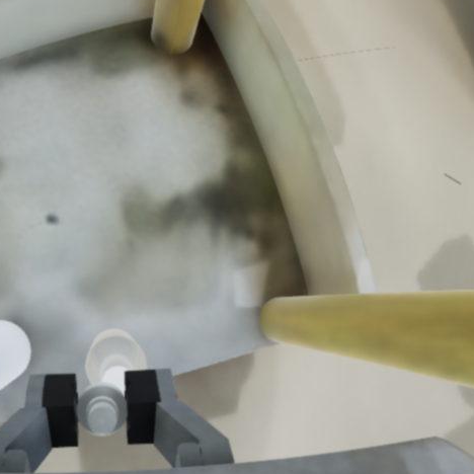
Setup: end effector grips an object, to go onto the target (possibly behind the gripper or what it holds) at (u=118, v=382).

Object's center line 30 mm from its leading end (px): (102, 420)
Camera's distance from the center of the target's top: 16.0 cm
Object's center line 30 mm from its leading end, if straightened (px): (100, 427)
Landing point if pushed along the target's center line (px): (102, 402)
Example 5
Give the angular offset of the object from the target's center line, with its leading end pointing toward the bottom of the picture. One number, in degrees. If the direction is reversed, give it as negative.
3.6
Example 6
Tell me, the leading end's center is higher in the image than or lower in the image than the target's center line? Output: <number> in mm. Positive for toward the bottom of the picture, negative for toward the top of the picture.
7.1
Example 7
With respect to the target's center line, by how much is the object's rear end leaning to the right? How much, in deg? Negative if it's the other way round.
0.9
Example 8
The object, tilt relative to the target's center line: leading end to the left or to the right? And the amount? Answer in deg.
Left, 0.9°
